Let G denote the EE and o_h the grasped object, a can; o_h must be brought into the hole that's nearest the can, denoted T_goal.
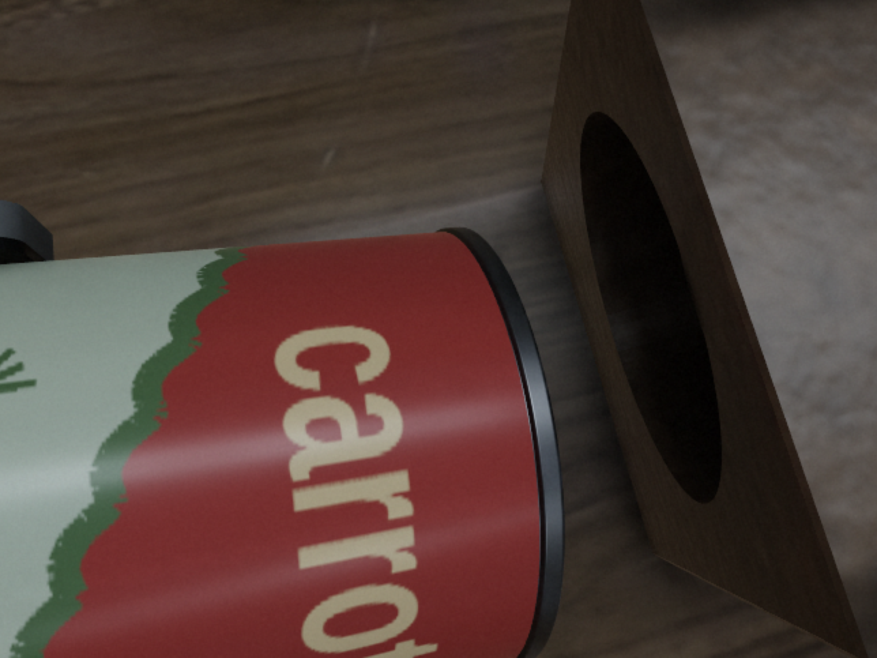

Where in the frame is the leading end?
(477, 436)

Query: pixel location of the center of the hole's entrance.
(639, 306)

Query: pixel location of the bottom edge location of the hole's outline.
(697, 502)

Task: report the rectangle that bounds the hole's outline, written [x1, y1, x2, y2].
[580, 112, 721, 503]

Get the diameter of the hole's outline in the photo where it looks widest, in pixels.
405

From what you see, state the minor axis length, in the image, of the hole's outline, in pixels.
89

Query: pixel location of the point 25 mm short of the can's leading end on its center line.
(316, 463)

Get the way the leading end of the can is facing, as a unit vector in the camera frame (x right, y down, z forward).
[0.93, -0.08, 0.35]

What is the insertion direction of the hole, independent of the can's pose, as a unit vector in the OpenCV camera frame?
[0.96, -0.26, 0.08]

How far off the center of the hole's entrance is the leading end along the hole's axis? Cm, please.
3.2 cm

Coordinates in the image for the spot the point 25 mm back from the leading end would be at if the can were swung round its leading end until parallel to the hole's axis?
(321, 480)

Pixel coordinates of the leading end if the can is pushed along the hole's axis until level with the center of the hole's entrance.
(672, 381)

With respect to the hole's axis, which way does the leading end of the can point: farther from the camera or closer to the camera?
farther

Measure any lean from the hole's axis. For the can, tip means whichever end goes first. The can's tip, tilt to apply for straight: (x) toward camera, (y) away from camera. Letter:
x

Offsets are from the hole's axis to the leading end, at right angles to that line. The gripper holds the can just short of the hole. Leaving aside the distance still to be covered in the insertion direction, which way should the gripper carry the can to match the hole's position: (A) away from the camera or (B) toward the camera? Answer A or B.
A

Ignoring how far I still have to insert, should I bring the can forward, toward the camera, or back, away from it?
I should bring it back.

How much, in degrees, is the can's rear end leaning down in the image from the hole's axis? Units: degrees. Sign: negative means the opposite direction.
-7

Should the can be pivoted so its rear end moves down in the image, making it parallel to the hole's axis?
yes
